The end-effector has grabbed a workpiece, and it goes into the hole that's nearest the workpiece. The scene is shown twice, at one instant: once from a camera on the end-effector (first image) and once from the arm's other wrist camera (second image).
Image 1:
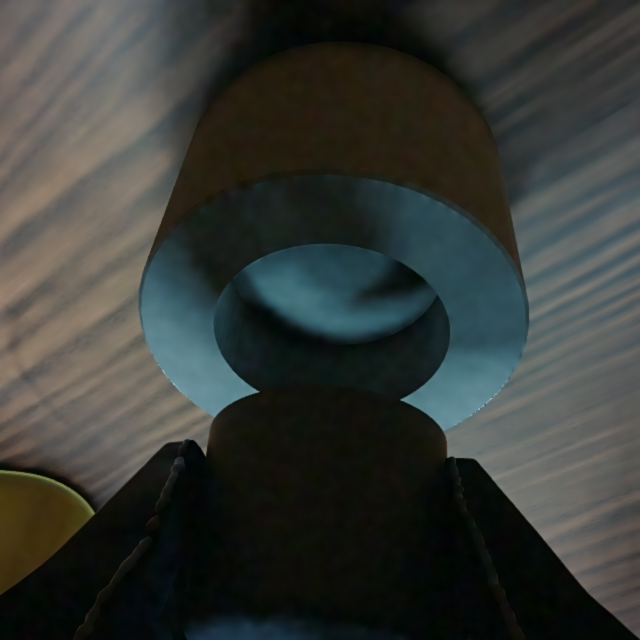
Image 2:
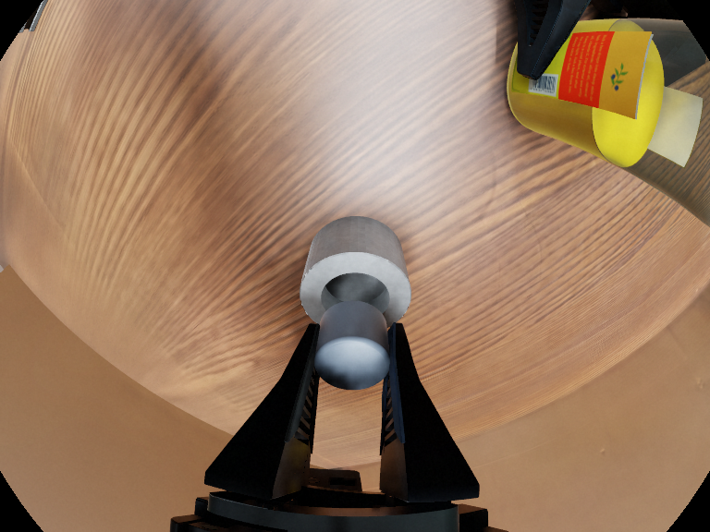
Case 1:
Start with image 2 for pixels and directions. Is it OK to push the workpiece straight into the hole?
Not yet. Swing the workpiece's tail end 11 degrees farther from the camera, pivoting on its leading end. Then guide it straight in.
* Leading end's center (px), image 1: (327, 446)
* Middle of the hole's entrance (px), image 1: (330, 337)
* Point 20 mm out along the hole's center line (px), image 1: (322, 440)
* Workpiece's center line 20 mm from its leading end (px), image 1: (318, 596)
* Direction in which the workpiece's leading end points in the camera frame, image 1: [0.06, -0.81, 0.58]
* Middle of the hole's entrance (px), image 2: (355, 300)
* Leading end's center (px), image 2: (353, 328)
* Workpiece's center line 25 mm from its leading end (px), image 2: (352, 365)
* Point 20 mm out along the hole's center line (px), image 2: (354, 328)
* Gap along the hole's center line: 0.0206 m
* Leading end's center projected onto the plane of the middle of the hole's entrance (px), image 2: (353, 299)
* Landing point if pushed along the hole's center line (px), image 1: (335, 338)
